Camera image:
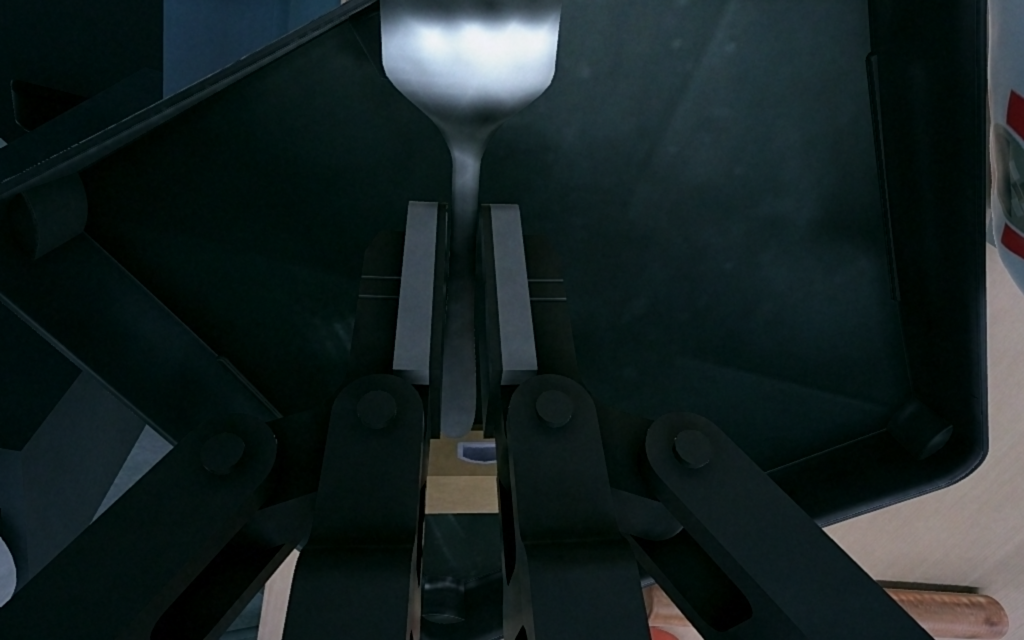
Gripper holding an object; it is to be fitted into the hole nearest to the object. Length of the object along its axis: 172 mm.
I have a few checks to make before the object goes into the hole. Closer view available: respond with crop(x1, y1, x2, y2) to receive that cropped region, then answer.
crop(330, 310, 540, 520)
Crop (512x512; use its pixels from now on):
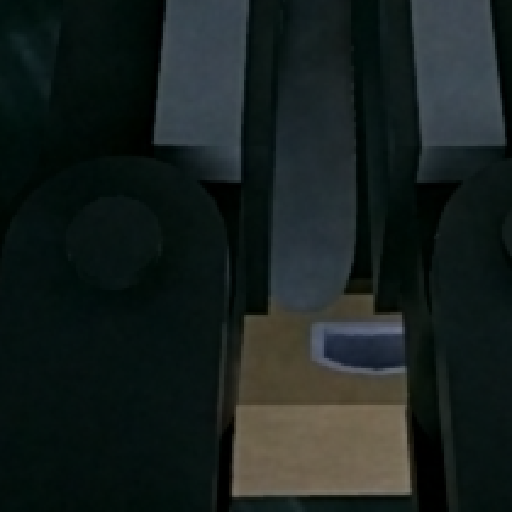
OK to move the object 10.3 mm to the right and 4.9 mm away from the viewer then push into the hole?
Yes. It's already straight, so go ahead.
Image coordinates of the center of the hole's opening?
(376, 348)
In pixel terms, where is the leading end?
(305, 306)
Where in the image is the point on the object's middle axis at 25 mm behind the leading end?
(309, 215)
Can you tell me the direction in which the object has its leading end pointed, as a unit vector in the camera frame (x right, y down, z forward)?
[-0.10, 0.57, 0.82]
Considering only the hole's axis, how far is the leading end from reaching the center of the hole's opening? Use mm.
22.5 mm
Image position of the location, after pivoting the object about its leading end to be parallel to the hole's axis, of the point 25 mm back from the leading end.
(313, 217)
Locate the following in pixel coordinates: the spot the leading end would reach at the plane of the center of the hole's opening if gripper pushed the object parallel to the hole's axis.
(299, 371)
